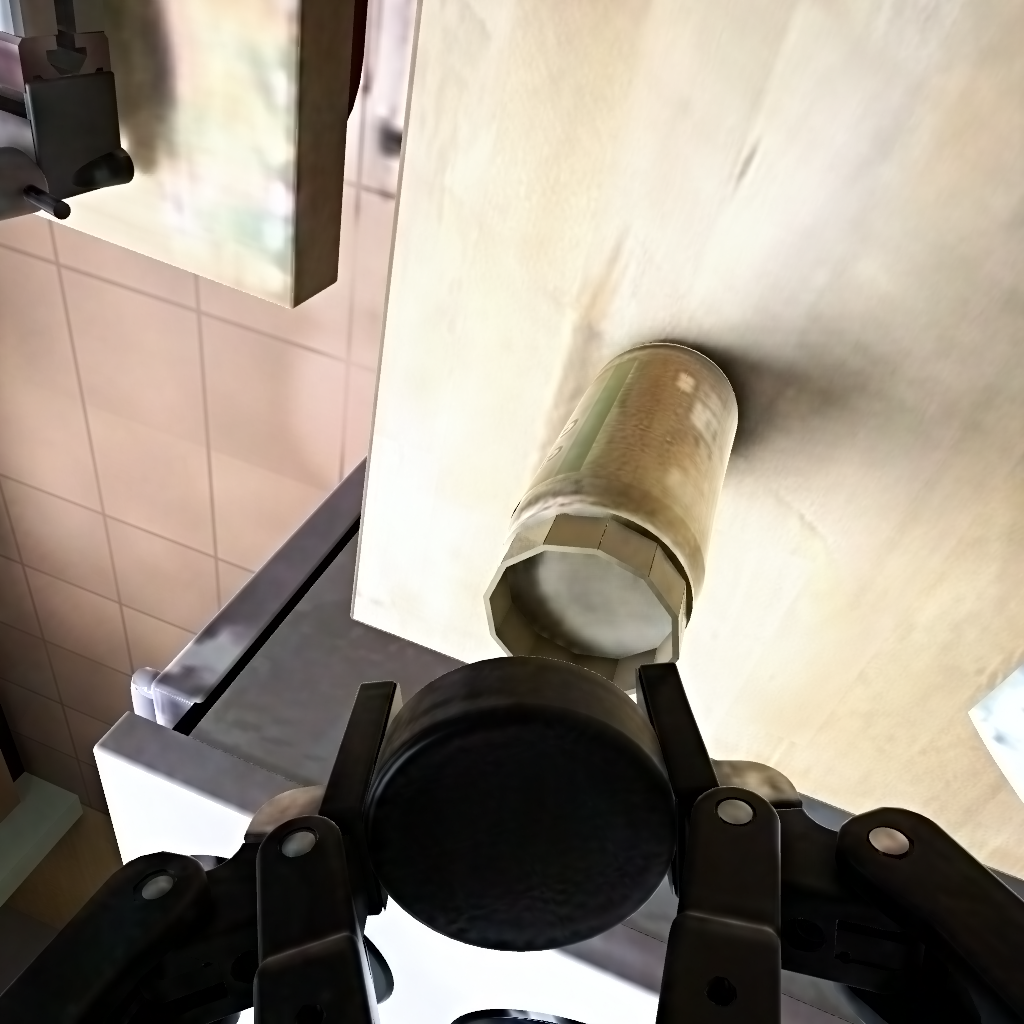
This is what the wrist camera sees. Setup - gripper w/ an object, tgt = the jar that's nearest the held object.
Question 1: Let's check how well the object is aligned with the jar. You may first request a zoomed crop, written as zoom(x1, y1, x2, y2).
zoom(250, 390, 810, 950)
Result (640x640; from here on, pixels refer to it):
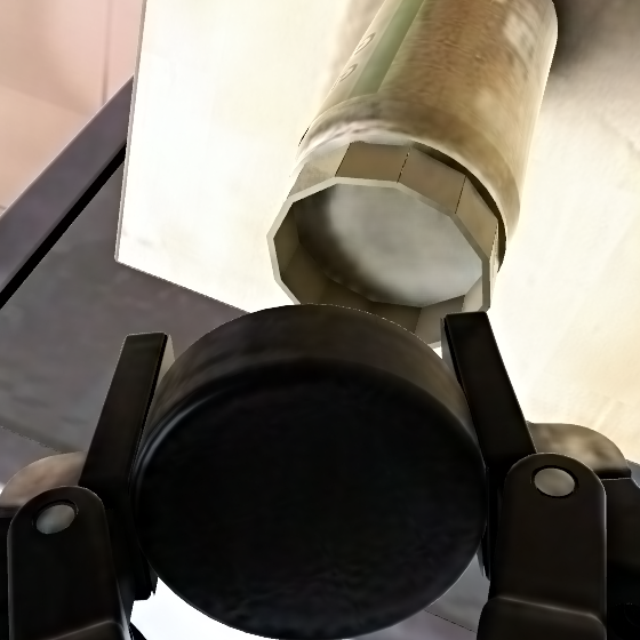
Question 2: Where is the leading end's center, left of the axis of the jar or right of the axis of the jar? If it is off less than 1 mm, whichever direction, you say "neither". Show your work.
Leading end at (309, 440), jar at (375, 271)
Gap along the axis ≈ 39.1 mm
Pushed straight on, it lands at (372, 268)
Its miss has a component of 3.3 px left
Scale that way ≈ 5.46 px/mm
Offset = 3.3 / 5.46 = 0.6 mm
=> neither
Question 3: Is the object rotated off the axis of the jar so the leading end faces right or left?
Left
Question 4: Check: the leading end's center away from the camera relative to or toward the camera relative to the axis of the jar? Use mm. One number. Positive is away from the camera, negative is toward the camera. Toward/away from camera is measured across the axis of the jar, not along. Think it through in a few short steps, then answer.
Leading end at (309, 440), jar at (375, 271)
Gap along the axis ≈ 39.1 mm
Pushed straight on, it lands at (372, 268)
Its miss has a component of 1.3 px toward the camera
Scale that way ≈ 3.89 px/mm
Offset = 1.3 / 3.89 = 0.3 mm
=> -0.3
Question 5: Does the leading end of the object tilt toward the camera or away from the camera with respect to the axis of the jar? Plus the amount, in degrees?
Away, 18°
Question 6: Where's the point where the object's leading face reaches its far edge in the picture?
(276, 562)
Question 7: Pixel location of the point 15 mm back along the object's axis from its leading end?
(309, 516)
